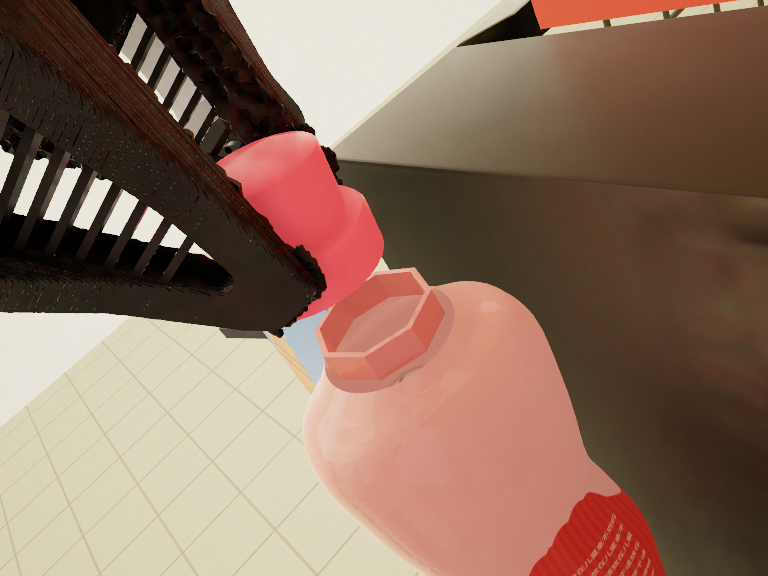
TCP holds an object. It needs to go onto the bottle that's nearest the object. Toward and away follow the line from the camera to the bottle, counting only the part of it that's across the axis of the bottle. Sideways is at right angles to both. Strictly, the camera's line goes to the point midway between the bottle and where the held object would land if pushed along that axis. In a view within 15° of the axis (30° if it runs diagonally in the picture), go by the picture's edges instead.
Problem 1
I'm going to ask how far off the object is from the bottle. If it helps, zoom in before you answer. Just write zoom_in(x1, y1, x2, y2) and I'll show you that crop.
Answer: zoom_in(170, 110, 470, 410)
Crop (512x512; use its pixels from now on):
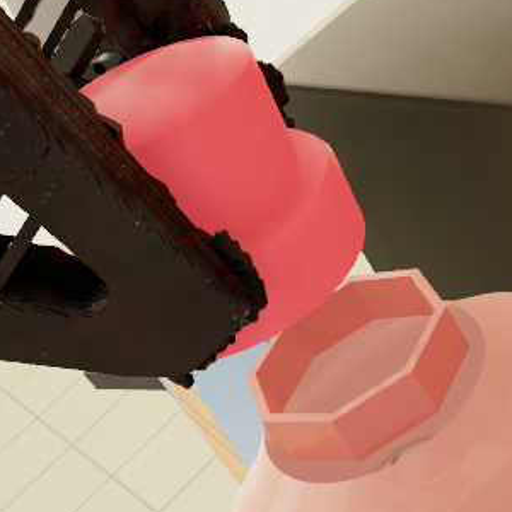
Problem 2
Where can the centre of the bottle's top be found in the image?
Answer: [342, 341]
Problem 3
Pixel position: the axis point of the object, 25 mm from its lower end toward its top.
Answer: [147, 105]
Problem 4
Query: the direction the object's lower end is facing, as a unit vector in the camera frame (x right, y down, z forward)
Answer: [0.34, 0.76, 0.56]
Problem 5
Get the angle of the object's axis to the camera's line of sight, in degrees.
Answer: 61 degrees
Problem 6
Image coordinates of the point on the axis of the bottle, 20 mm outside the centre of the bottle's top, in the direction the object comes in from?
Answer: [268, 230]
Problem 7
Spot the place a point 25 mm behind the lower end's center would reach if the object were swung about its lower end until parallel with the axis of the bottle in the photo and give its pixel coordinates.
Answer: [124, 114]
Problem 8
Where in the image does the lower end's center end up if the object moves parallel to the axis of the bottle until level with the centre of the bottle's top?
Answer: [295, 357]
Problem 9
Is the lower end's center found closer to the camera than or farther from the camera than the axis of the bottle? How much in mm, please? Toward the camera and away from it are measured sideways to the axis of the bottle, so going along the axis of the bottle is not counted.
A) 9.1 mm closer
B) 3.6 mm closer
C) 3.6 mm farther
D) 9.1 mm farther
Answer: C
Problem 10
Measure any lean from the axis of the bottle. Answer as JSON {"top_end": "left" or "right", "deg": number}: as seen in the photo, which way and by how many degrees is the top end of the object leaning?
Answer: {"top_end": "right", "deg": 7}
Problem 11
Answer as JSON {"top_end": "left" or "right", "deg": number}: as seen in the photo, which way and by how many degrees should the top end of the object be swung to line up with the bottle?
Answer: {"top_end": "left", "deg": 7}
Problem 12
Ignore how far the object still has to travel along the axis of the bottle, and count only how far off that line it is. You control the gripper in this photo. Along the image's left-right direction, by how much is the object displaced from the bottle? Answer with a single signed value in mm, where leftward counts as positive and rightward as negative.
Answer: +6.6 mm
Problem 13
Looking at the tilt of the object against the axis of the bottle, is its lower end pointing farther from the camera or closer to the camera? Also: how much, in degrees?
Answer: farther, 3 degrees
